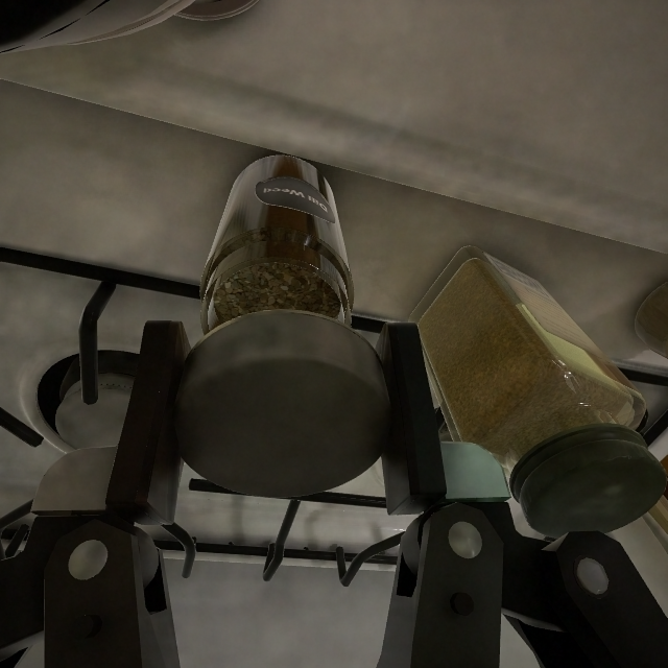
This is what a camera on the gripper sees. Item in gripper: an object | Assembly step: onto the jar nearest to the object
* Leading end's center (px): [285, 389]
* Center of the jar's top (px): [277, 324]
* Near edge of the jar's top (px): [279, 256]
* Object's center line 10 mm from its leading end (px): [284, 424]
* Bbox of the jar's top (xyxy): [201, 256, 351, 380]
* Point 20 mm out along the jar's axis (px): [274, 375]
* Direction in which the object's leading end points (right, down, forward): [-0.08, -0.62, 0.78]
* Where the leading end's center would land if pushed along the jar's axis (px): [286, 332]
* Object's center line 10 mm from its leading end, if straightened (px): [284, 423]
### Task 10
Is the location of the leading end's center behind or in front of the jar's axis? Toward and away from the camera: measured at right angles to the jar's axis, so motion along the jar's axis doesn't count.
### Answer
Behind
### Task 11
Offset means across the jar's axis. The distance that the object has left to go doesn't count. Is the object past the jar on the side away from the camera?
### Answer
Yes
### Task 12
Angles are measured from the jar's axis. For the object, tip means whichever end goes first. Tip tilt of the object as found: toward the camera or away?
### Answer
As found, the tip is tilted 3° toward the camera.
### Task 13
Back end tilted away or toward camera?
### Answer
away
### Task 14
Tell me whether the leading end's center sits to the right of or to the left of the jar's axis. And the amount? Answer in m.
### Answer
Right, 0.002 m
